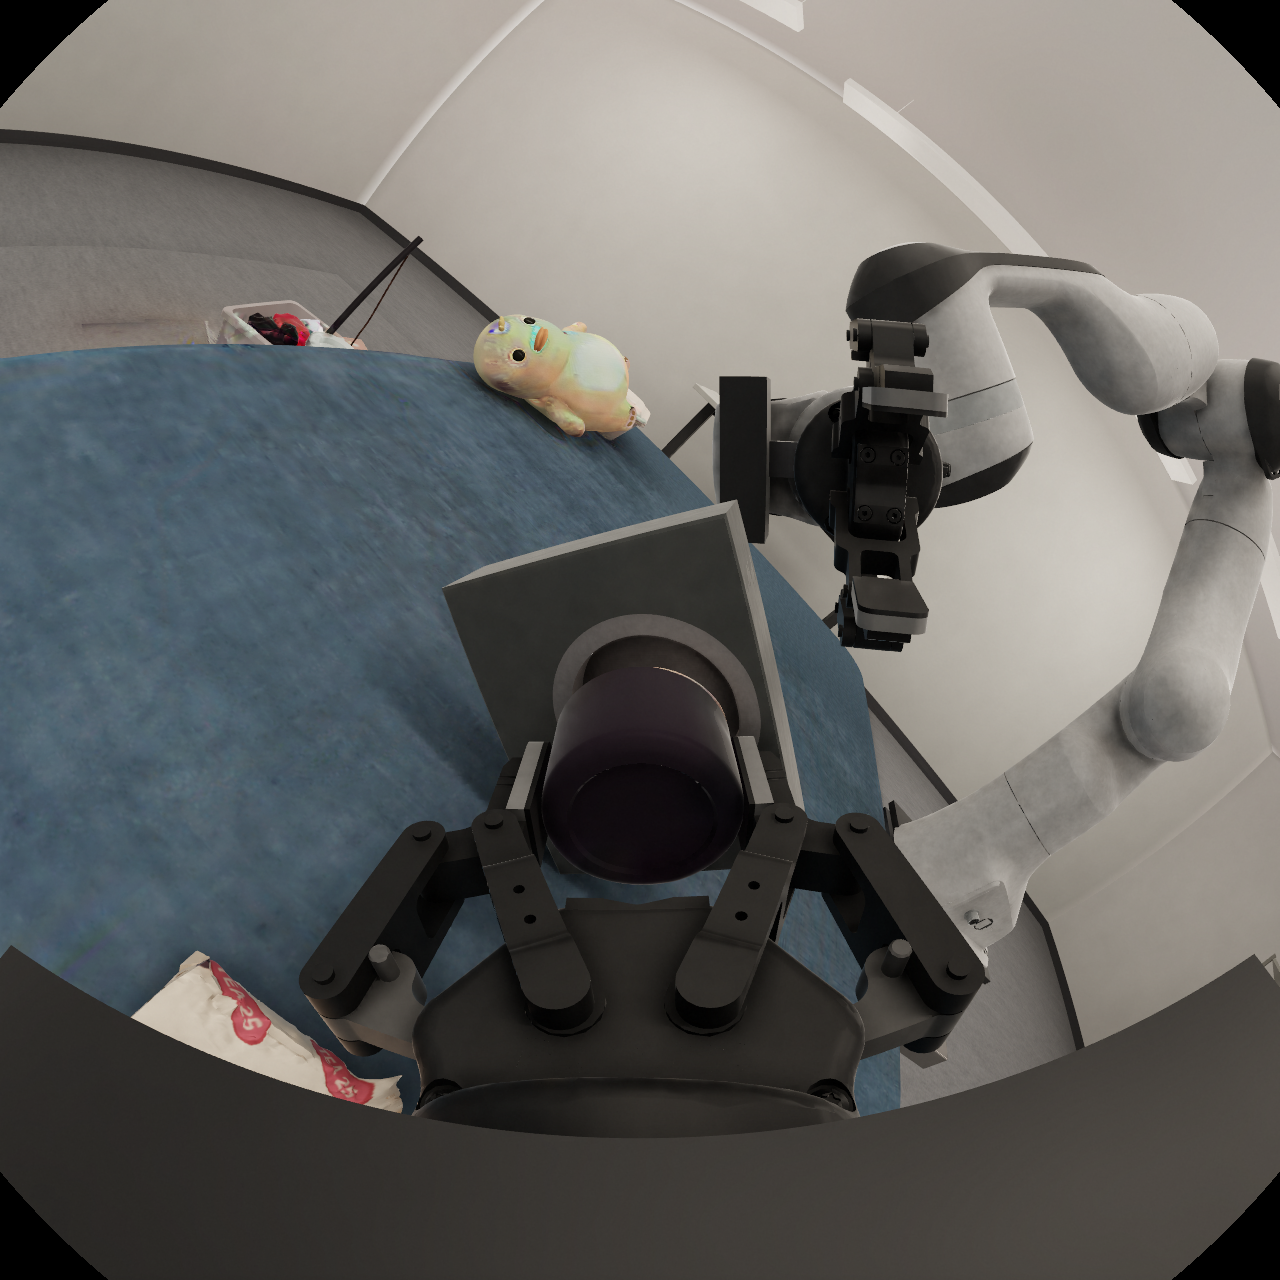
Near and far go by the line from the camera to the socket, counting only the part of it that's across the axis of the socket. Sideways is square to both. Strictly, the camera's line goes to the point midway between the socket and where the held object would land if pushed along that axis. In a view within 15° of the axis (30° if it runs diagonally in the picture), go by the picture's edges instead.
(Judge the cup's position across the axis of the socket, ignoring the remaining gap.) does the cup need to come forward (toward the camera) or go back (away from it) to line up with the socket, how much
forward, 4 mm
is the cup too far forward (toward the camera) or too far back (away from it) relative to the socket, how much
too far back, 4 mm
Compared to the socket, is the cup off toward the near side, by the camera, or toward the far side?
Toward the far side, 4 mm.
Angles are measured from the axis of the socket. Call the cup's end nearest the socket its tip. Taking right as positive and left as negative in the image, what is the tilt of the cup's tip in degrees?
-13.6°
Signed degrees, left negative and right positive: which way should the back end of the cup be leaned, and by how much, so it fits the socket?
-13.6°
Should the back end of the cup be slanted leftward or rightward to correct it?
It should be slanted leftward.
